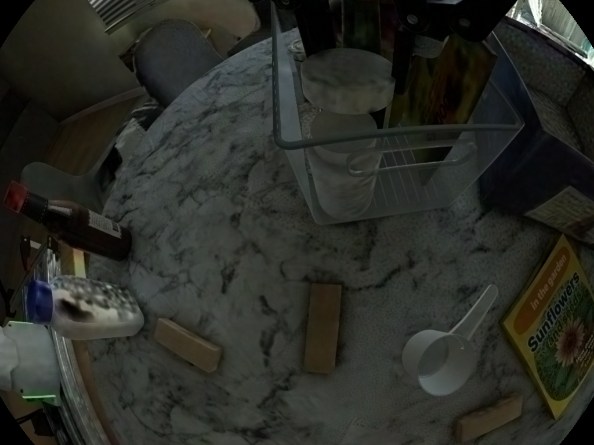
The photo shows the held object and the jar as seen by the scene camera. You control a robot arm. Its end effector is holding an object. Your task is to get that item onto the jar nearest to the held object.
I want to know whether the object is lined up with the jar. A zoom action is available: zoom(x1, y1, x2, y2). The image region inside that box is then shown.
zoom(270, 30, 430, 190)
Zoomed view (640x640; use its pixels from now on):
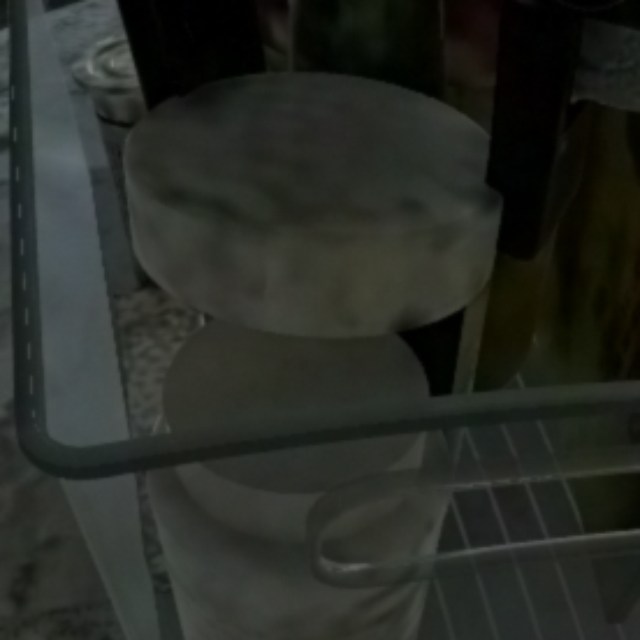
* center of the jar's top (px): [295, 387]
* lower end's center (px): [313, 230]
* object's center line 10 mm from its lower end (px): [315, 166]
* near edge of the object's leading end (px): [320, 341]
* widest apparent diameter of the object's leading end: 360 px
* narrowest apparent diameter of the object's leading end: 186 px
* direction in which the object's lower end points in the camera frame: [0.12, 0.41, 0.90]
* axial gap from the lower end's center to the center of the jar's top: 29 mm
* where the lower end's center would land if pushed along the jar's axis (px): [316, 376]
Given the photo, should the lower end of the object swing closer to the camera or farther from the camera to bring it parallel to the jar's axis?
farther
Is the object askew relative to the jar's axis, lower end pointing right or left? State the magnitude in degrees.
3.2° left
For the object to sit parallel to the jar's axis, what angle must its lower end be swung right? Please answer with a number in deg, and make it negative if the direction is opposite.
3.2
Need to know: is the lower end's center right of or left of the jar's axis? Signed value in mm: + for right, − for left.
3
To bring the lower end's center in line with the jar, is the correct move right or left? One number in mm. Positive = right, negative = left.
-3
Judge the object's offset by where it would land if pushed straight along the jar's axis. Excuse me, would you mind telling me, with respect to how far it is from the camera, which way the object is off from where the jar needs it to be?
Too far from the camera
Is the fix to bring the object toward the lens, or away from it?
Toward the lens, 2 mm.
